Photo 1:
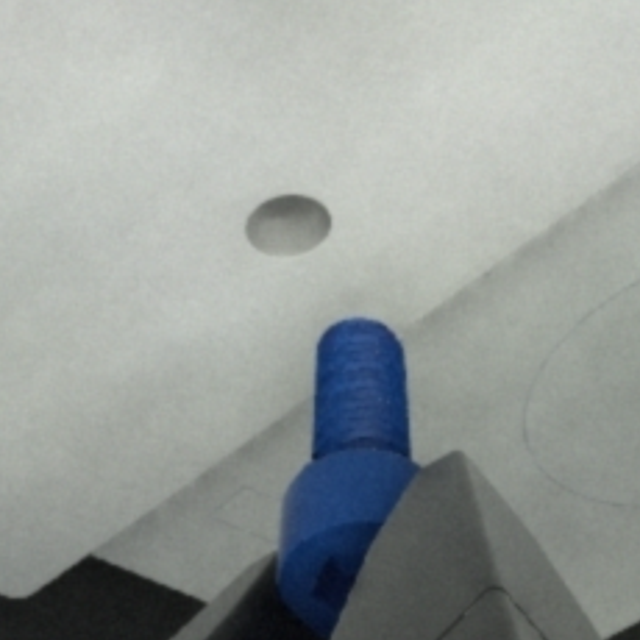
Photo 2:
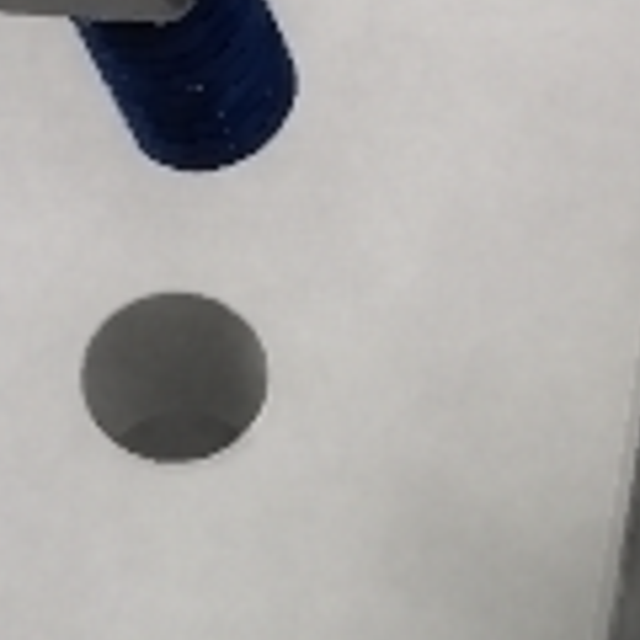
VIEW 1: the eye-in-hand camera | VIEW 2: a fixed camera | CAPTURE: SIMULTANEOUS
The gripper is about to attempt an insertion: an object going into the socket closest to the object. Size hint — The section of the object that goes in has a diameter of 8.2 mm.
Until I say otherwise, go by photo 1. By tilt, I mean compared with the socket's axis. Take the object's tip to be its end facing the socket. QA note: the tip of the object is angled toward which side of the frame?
Right

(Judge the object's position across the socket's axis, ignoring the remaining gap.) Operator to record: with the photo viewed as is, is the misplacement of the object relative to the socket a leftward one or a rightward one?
Rightward

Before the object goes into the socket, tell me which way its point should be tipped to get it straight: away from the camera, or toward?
Toward

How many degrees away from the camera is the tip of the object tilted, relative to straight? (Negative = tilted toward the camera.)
13.7°

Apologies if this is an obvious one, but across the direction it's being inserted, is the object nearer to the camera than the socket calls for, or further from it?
nearer

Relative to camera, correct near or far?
Far
